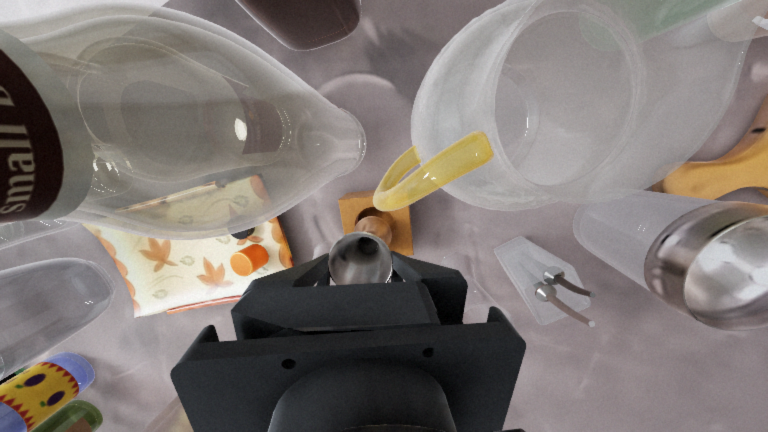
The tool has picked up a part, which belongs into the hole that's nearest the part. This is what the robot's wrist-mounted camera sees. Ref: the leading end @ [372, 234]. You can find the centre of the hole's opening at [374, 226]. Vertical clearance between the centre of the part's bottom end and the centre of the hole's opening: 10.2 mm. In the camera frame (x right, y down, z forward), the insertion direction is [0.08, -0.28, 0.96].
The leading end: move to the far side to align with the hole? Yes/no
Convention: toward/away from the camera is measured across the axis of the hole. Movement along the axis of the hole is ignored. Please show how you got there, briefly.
Leading end at [372, 234], hole at [374, 226]
Gap along the axis ≈ 10.2 mm
Pushed straight in, it lands at [373, 231]
Its miss has a component of 5.0 px to the far side
Scale that way ≈ 0.89 px/mm
Offset = 5.0 / 0.89 = 5.6 mm
So: No

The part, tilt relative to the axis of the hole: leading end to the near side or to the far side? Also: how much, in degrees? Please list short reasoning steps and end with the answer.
If it were straight, the part would be seen about 22° from end-on
It's seen about 14° from end-on
Its tail end leans 22 - 14 = 8° to the near side, so its leading end points to the far side
So: 8° to the far side

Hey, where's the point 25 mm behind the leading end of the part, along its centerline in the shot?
[370, 240]

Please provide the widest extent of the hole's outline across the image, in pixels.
41

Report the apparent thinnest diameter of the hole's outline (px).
39

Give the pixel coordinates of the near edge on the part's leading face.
[379, 217]

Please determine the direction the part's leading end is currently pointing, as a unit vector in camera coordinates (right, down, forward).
[0.04, -0.14, 0.99]

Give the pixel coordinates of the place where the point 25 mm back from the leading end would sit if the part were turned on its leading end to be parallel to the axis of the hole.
[369, 244]
